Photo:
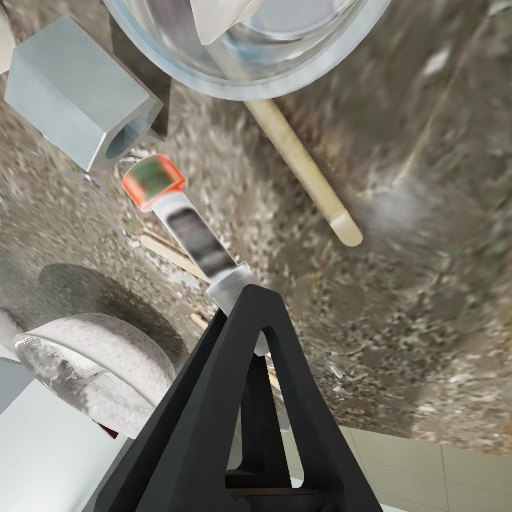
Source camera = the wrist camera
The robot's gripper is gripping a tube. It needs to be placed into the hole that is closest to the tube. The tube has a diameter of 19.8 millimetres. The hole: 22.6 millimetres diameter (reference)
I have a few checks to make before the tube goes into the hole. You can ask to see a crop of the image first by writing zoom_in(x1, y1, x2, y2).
zoom_in(20, 50, 330, 360)
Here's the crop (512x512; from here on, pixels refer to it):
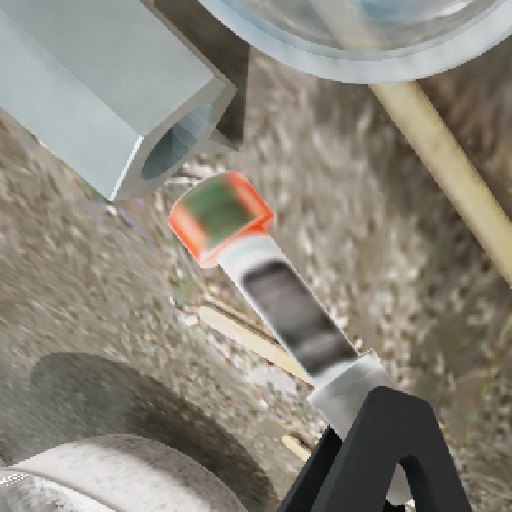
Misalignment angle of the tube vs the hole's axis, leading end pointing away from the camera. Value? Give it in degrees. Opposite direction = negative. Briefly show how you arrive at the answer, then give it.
If it were straight, the tube would be seen about 80° from end-on
It's seen about 71° from end-on
Its tail end leans 80 - 71 = 9° toward the camera, so its leading end points away from the camera
So: 9
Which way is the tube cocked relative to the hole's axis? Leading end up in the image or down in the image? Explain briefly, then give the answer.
Leading end at (203, 195)
50 mm back along its center line: (339, 373)
If it were straight, that would be at (365, 343)
The difference has a component of 37.3 px down in the image
At about 4.24 px/mm, that's 37.3 / 4.24 = 8.8 mm
Its tail end leans asin(8.8 / 50) = 10° that way, so its leading end points up in the image
So: up
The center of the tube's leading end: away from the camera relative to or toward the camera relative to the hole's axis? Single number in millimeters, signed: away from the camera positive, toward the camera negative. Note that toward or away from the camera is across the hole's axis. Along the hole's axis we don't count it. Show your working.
Leading end at (203, 195), hole at (177, 143)
Gap along the axis ≈ 12.3 mm
Pushed straight in, it lands at (159, 155)
Its miss has a component of 5.2 px toward the camera
Scale that way ≈ 1.31 px/mm
Offset = 5.2 / 1.31 = 4.0 mm
So: -4.0
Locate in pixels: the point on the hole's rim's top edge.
(212, 106)
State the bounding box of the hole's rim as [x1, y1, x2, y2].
[140, 103, 213, 180]
